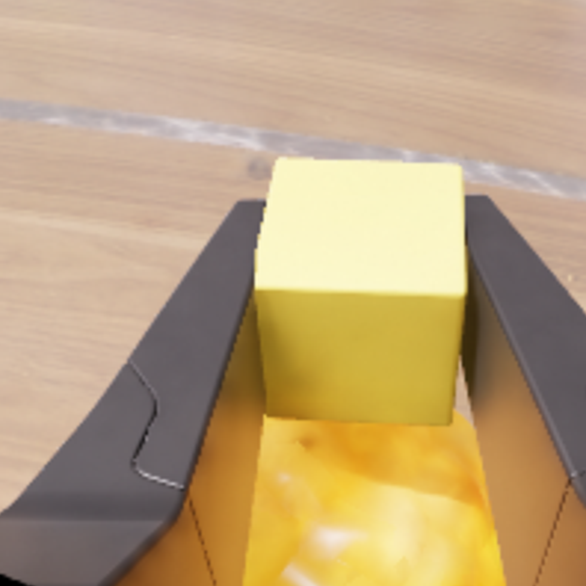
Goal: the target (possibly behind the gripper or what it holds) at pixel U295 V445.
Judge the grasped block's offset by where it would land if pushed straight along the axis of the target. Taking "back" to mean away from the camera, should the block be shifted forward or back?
forward

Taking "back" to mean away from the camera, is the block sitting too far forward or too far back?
too far back

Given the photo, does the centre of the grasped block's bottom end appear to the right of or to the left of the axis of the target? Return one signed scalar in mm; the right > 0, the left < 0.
8

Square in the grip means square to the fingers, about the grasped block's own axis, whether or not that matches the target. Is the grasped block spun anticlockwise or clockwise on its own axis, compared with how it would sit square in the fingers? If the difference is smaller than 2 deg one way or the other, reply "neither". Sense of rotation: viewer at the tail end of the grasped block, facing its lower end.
clockwise

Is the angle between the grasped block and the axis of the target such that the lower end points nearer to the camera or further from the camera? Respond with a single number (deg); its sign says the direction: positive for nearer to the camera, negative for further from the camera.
-6

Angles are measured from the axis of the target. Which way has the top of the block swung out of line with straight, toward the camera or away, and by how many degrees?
Toward the camera, 6°

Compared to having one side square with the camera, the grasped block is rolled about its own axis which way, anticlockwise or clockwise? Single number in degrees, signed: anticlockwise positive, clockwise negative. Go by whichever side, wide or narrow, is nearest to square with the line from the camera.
-4

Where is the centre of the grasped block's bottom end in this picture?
[363, 355]

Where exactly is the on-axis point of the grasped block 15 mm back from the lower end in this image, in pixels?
[363, 276]

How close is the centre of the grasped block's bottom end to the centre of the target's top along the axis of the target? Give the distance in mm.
11 mm

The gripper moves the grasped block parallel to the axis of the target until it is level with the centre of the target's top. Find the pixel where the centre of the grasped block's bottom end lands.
[356, 408]
